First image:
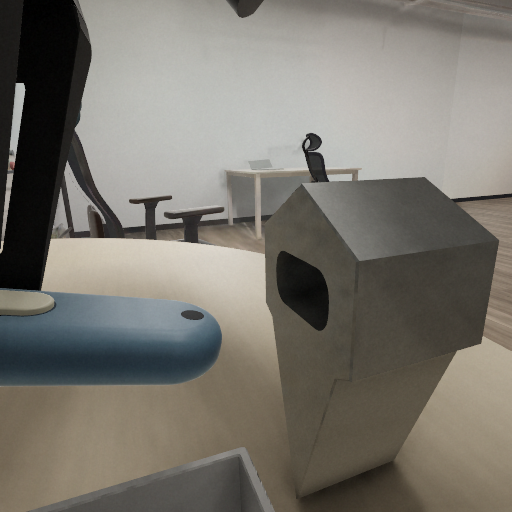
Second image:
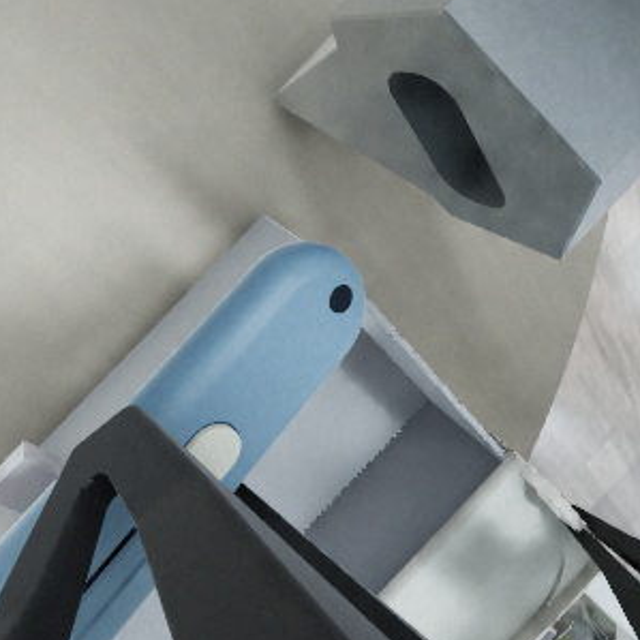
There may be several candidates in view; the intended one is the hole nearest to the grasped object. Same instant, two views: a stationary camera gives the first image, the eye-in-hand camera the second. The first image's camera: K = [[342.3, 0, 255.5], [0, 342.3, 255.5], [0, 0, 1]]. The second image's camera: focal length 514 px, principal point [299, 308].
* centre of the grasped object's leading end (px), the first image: [220, 339]
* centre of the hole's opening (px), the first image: [298, 287]
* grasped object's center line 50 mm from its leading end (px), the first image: [21, 332]
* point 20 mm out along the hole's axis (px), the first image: [242, 297]
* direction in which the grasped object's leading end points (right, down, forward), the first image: [0.95, 0.11, 0.30]
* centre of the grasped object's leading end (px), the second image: [345, 261]
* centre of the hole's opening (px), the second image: [447, 145]
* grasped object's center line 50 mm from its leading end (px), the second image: [192, 437]
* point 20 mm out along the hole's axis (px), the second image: [379, 217]
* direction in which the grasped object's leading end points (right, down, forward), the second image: [0.64, -0.74, 0.22]
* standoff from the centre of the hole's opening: 29.7 mm
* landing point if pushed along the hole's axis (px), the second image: [436, 164]
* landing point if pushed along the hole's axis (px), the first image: [310, 321]

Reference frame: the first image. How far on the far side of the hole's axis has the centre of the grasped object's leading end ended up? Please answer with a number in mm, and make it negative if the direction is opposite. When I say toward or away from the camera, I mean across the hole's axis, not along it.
-3.1

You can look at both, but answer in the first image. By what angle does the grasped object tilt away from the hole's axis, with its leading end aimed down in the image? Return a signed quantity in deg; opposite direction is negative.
13

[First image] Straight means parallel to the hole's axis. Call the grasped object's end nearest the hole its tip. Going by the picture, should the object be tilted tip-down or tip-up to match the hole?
tip-up

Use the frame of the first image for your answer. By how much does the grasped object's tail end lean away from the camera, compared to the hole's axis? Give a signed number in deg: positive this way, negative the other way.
0

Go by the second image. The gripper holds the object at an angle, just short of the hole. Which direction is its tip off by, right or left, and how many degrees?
Left, 2 degrees

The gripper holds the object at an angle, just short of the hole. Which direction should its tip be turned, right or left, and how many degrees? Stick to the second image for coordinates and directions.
Right, 2 degrees
